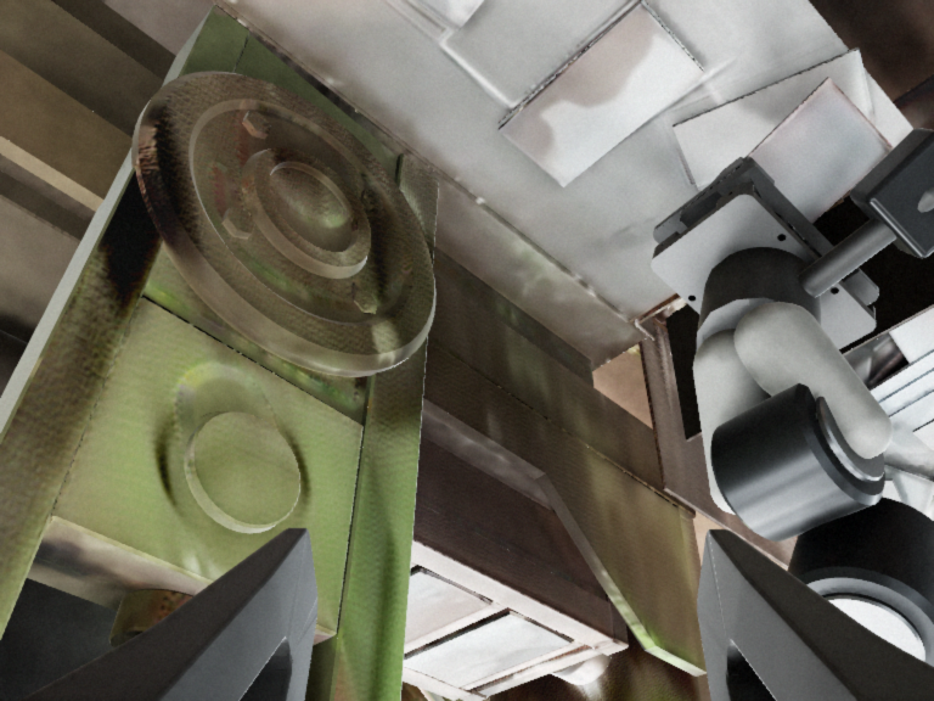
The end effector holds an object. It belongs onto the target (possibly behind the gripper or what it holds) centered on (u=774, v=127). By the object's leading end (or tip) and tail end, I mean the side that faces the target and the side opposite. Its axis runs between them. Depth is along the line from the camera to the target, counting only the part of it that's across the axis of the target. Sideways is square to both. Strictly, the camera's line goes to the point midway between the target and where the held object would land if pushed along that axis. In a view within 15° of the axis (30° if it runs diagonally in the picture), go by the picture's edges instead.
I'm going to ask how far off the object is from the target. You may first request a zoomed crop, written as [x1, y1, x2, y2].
[570, 40, 930, 400]
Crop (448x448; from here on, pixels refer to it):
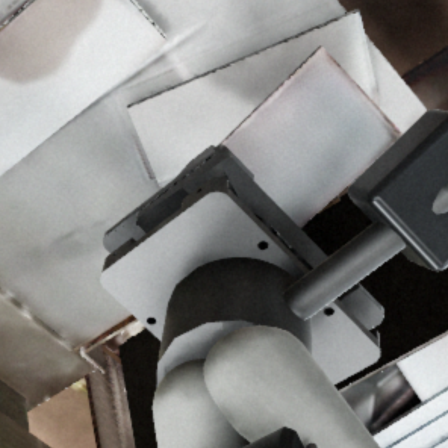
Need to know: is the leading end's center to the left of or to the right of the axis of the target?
left
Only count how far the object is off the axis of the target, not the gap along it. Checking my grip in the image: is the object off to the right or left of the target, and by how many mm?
Left, 7.3 mm
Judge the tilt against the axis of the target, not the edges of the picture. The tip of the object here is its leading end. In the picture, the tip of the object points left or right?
left
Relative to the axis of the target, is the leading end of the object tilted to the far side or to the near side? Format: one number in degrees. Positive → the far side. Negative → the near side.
18
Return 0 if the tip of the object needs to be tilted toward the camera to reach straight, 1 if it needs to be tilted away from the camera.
0
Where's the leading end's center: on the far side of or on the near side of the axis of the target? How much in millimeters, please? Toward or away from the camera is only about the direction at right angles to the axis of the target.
3.3 mm to the far side
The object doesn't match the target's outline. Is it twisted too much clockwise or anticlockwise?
anticlockwise
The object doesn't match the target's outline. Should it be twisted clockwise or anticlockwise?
clockwise
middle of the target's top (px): (253, 109)
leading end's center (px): (265, 180)
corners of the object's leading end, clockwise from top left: (134, 225), (320, 45), (401, 133), (216, 301)
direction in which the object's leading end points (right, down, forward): [0.02, -0.44, 0.90]
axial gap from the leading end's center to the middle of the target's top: 52.2 mm
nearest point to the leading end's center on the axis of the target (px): (278, 169)
